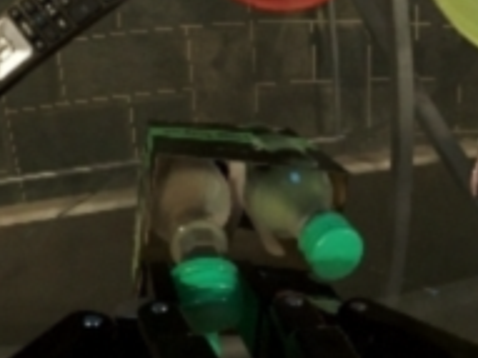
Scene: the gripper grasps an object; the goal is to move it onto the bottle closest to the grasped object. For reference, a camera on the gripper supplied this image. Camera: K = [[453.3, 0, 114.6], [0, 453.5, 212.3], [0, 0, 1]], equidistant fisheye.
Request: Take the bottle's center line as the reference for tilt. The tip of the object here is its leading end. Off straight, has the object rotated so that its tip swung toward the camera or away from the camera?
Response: Toward the camera
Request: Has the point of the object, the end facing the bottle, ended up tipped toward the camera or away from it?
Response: Toward the camera
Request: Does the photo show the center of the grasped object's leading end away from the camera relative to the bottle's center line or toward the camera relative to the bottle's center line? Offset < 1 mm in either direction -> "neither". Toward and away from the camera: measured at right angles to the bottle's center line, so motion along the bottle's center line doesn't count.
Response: toward
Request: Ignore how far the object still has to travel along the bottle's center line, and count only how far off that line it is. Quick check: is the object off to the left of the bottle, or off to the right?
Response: It's off to the left.
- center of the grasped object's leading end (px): [201, 277]
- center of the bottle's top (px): [202, 262]
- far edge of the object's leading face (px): [207, 294]
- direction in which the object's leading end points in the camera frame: [0.00, -0.77, 0.64]
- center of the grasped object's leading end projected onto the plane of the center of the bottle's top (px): [193, 241]
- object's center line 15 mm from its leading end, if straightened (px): [207, 301]
